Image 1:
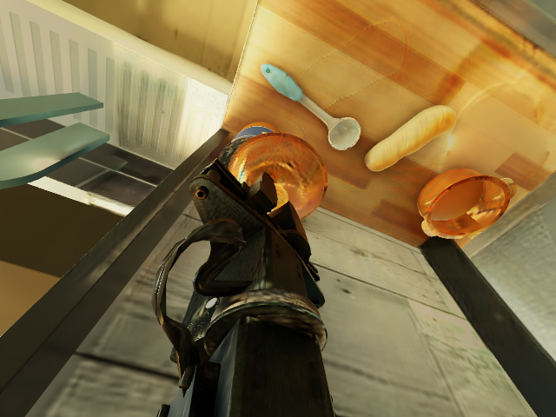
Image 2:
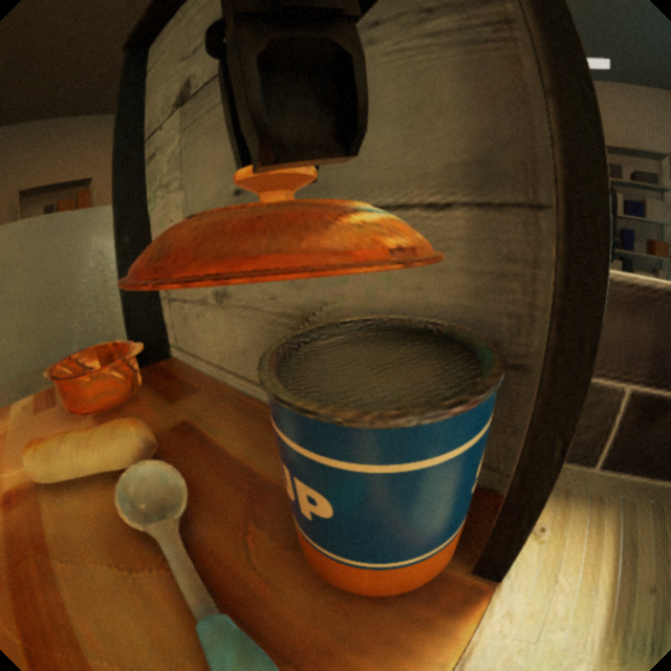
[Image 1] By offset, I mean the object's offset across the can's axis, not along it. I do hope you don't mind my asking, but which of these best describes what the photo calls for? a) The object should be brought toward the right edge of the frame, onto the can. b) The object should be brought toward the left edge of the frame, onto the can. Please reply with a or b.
b
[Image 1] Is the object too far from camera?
No
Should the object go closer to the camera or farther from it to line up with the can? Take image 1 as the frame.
Farther
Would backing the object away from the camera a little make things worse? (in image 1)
No
